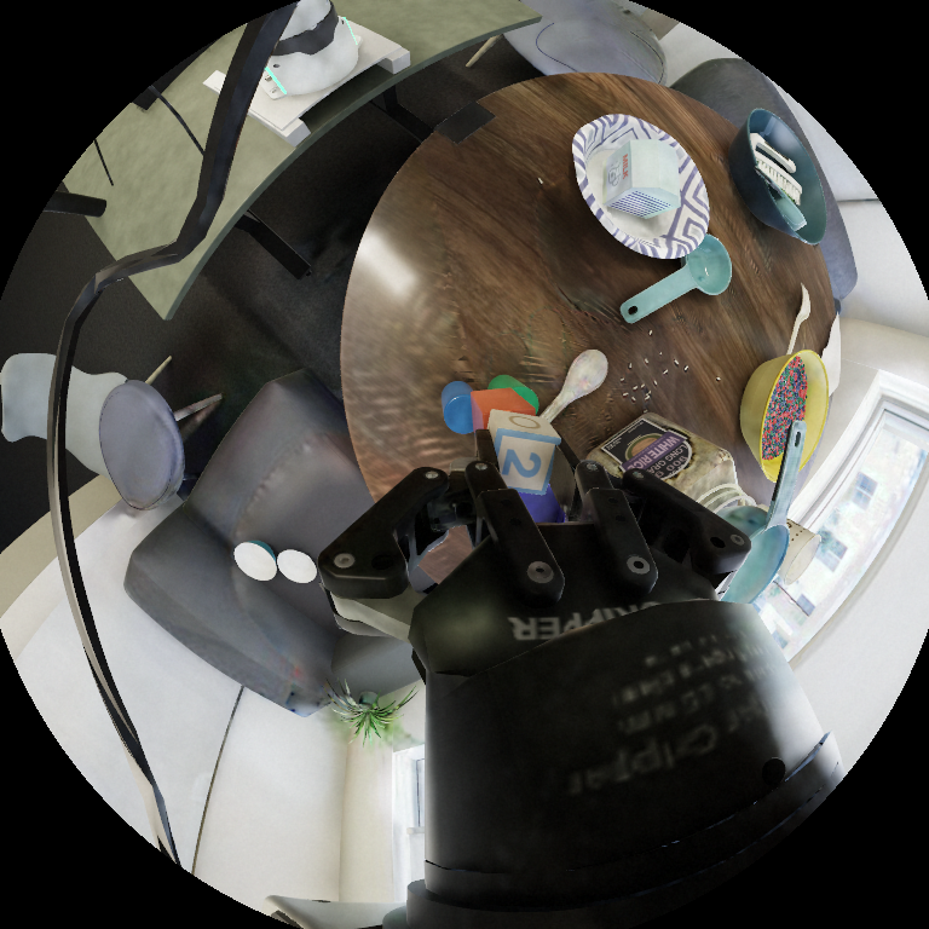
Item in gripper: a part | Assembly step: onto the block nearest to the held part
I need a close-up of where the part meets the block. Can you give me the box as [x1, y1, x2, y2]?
[450, 350, 580, 480]
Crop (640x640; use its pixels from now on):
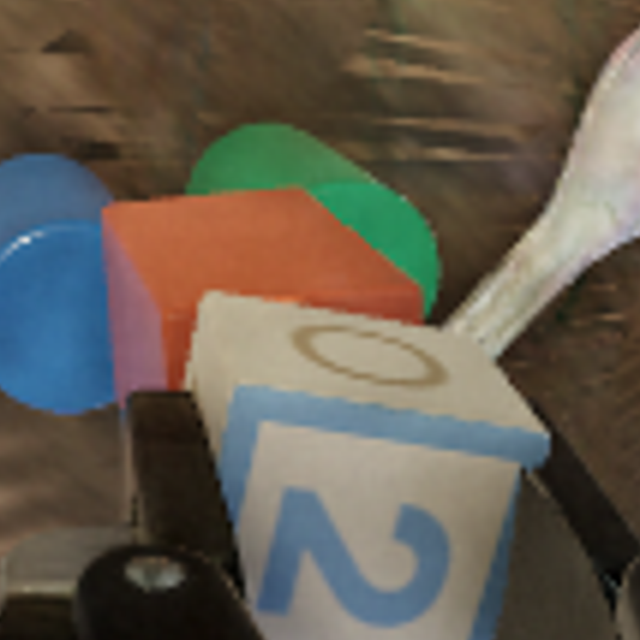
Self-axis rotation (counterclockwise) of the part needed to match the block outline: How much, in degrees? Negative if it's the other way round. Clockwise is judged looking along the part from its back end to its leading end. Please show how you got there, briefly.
Across its leading end, its midline runs from (174, 419) to (444, 461)
Matched to the block, that would run from (172, 452) to (448, 430)
So it's rolled about 14° clockwise
Final answer: 14
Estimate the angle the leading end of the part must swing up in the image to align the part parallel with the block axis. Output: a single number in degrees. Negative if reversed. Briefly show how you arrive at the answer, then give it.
Leading end at (312, 440)
30 mm back along its center line: (360, 559)
If it were straight, that would be at (385, 547)
The difference has a component of 10.7 px down in the image
At about 9.87 px/mm, that's 10.7 / 9.87 = 1.1 mm
Its back end leans asin(1.1 / 30) = 2° that way, so its leading end points up in the image
Final answer: -2
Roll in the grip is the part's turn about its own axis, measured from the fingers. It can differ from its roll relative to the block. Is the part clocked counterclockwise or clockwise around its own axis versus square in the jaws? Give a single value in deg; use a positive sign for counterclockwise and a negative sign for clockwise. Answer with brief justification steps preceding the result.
Across its leading end, its midline runs from (174, 419) to (444, 461)
Square in the fingers, that would run from (172, 438) to (447, 443)
So it's rolled about 8° clockwise
Final answer: -8
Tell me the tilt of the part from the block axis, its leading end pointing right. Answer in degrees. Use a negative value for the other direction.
4
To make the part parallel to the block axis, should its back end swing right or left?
Right
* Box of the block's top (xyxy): [160, 283, 428, 558]
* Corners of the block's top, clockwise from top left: (160, 308), (425, 283), (428, 528), (178, 558)
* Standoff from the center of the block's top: 5.4 mm
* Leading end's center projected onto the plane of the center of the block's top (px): (301, 425)
